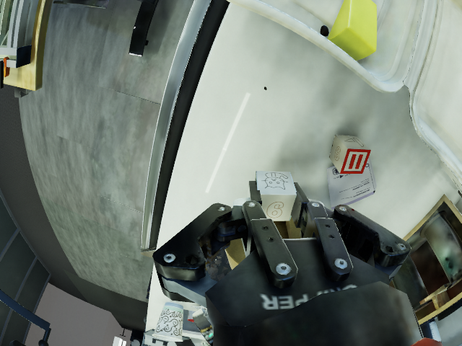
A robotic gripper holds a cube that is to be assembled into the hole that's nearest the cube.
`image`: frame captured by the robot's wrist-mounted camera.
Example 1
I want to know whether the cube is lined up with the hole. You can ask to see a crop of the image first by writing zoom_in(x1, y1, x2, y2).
zoom_in(220, 150, 330, 260)
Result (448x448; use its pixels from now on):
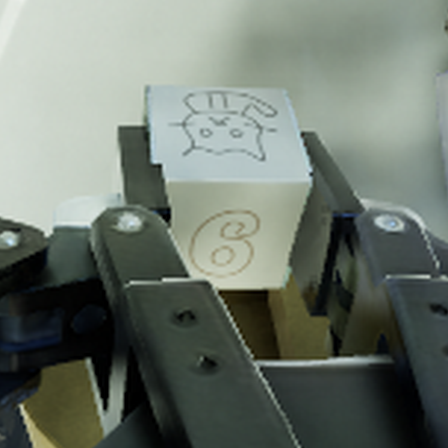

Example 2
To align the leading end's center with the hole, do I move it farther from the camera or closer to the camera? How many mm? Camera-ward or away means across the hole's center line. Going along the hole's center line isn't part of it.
2.5 mm closer

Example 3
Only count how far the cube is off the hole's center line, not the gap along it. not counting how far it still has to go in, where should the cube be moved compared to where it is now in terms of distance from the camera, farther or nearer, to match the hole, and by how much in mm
nearer, 2.5 mm

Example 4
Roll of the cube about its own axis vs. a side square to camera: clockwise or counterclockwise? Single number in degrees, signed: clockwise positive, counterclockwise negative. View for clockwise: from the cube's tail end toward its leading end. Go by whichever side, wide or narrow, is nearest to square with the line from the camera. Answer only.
-13

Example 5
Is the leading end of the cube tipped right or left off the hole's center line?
Left

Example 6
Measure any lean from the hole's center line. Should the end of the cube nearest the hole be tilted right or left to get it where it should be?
right

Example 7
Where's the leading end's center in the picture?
[207, 238]

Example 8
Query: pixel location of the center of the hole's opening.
[213, 315]

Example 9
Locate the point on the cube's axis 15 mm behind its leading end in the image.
[216, 186]

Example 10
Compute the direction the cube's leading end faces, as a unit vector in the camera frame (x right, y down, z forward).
[0.00, 0.82, 0.58]

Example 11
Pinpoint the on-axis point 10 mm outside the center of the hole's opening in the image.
[213, 288]

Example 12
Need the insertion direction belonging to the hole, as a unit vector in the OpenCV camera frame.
[0.14, 0.81, 0.57]

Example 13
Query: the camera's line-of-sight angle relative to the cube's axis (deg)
46

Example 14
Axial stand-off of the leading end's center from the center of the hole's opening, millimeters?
23.8 mm

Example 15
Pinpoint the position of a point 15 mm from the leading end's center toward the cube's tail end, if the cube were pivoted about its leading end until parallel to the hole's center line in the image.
[205, 187]

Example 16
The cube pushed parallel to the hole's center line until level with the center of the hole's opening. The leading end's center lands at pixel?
[208, 307]

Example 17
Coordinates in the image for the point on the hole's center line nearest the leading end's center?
[212, 246]

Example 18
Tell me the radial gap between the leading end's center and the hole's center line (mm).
2.8
